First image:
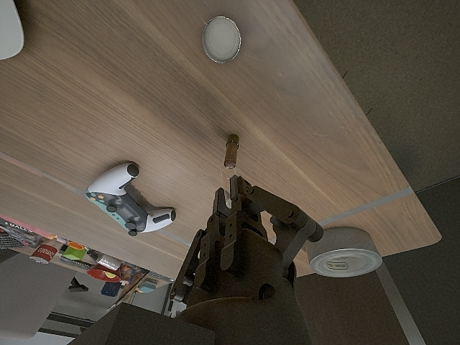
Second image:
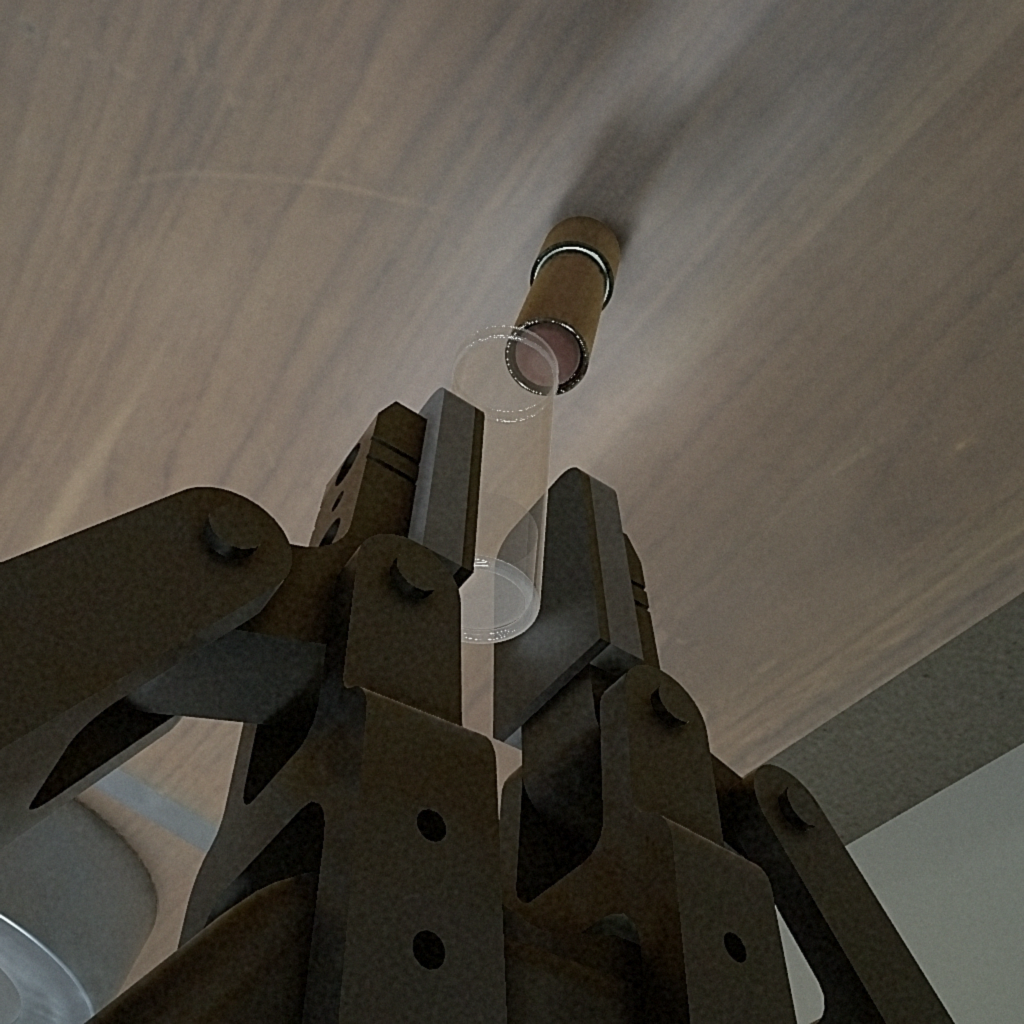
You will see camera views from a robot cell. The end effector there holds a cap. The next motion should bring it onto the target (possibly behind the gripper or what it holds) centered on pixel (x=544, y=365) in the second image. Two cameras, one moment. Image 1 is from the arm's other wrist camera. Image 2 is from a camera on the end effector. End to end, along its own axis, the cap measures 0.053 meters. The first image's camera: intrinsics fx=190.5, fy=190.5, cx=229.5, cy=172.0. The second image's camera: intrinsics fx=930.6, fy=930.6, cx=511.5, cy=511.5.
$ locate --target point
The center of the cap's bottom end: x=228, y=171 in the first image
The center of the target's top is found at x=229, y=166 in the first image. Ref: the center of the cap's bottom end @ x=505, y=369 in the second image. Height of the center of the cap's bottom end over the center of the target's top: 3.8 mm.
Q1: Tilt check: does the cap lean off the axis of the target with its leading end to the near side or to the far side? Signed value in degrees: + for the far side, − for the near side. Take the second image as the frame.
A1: -9
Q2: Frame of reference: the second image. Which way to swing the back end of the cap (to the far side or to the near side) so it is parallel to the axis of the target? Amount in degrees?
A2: near side, 9°
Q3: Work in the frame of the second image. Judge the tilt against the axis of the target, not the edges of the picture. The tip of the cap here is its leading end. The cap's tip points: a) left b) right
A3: a
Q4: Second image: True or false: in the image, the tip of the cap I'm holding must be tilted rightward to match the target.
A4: True
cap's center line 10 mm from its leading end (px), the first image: x=229, y=176
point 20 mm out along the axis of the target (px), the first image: x=228, y=177
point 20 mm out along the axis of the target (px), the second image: x=526, y=417
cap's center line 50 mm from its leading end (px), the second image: x=476, y=590
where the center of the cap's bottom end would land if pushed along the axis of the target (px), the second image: x=509, y=360
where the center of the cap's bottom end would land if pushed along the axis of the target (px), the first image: x=228, y=169
